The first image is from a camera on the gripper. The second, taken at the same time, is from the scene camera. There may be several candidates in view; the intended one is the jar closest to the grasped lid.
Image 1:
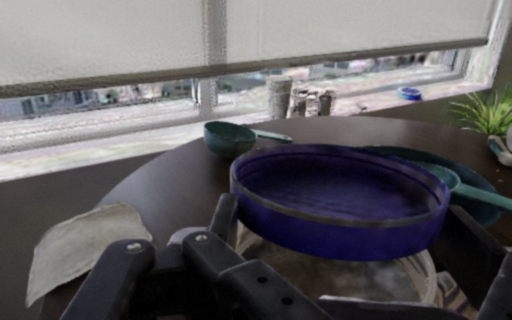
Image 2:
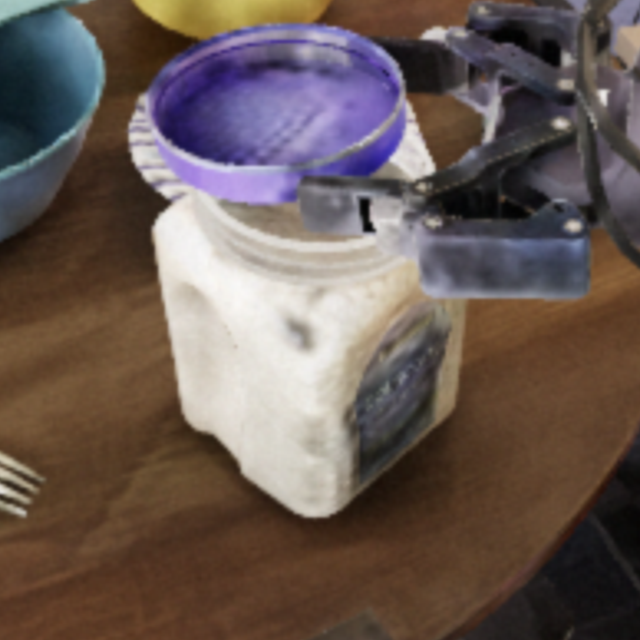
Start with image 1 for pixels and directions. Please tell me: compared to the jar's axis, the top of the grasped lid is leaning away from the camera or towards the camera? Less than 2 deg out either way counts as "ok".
Away
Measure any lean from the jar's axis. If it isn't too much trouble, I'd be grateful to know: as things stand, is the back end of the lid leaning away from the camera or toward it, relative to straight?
Away
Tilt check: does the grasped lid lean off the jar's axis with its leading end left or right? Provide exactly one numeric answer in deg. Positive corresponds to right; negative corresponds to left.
1
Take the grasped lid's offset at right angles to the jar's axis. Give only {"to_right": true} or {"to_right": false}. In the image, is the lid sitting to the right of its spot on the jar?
{"to_right": false}
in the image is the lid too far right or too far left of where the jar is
too far left
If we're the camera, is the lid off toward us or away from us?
away from us
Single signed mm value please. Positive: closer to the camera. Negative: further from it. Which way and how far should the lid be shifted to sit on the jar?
11.9
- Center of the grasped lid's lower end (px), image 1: (330, 206)
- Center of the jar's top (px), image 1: (327, 248)
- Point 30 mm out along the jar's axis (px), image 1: (336, 190)
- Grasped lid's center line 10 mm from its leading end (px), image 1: (333, 185)
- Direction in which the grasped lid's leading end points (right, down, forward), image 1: [-0.05, 0.95, 0.31]
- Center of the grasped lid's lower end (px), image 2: (284, 128)
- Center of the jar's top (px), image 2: (316, 165)
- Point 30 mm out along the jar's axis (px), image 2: (315, 101)
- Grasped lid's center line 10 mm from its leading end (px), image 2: (279, 105)
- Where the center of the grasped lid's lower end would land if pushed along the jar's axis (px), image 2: (285, 158)
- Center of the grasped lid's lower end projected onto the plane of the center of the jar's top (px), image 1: (327, 232)
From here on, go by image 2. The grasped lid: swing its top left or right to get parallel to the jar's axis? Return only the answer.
Right
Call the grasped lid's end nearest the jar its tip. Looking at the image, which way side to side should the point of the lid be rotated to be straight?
Left
